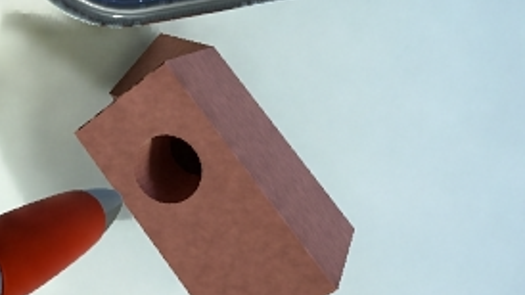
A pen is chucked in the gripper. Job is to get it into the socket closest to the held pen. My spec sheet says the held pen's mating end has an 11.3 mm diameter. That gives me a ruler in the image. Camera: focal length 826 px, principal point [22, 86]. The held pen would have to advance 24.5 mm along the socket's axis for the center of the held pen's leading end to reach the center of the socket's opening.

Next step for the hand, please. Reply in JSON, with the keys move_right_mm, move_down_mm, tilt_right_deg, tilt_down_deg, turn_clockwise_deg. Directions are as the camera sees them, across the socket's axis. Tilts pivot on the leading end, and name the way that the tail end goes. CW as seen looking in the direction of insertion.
{"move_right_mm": 3.5, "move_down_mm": -1.3, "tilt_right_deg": 0, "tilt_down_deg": 3, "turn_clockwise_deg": 0}
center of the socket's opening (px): [167, 169]
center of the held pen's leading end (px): [112, 200]
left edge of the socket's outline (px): [133, 166]
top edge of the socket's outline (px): [167, 134]
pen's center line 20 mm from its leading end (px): [72, 222]
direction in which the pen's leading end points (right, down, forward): [0.43, -0.06, 0.90]
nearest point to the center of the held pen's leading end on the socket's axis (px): [130, 195]
